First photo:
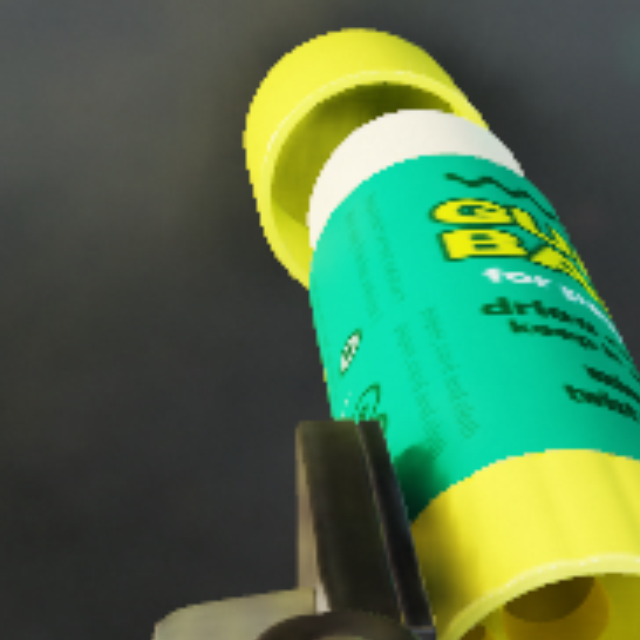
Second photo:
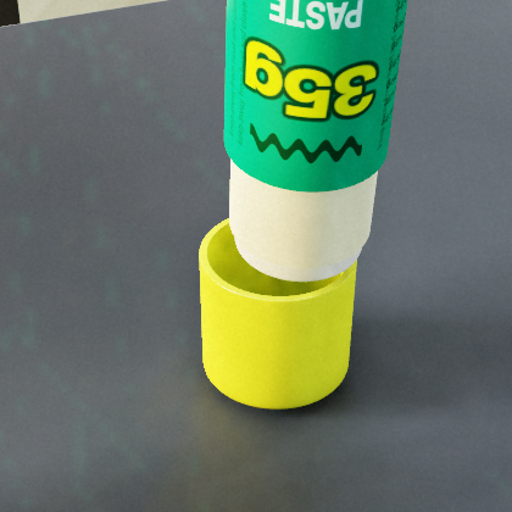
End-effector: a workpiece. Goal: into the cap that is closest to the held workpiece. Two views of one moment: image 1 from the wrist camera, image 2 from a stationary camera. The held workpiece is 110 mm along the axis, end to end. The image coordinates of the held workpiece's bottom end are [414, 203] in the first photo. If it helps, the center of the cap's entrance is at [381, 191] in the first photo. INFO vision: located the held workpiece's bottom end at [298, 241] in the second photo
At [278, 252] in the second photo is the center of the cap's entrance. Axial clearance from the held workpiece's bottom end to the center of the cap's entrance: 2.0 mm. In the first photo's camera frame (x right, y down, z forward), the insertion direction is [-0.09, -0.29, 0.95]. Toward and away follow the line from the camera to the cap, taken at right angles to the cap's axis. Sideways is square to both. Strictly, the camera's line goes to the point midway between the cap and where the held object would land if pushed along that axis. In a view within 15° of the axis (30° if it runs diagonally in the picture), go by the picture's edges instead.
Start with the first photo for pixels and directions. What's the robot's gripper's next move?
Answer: Tilt the workpiece's rear end 3.4 degrees right and 3.9 degrees to the near side, pivoting on its leading end. Move the workpiece 3.0 mm left and 2.8 mm to the near side. Then slide it straight in.
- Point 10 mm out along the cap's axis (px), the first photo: [392, 213]
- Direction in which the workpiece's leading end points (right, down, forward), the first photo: [-0.07, -0.38, 0.92]
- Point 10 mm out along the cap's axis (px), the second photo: [279, 209]
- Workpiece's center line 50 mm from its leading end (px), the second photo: [316, 10]
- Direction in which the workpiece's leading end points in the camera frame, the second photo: [-0.06, 0.70, 0.71]
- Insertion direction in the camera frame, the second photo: [-0.03, 0.76, 0.65]
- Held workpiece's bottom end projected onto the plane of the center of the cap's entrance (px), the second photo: [298, 249]
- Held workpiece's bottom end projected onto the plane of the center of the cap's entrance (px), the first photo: [412, 199]
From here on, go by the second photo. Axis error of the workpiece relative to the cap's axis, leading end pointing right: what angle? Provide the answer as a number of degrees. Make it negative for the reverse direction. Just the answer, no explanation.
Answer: -1.8
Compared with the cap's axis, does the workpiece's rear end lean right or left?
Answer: Right
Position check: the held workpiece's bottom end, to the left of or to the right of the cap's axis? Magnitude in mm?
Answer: Right, 3.9 mm
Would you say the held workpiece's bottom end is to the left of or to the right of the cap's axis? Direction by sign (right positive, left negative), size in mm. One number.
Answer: 3.9
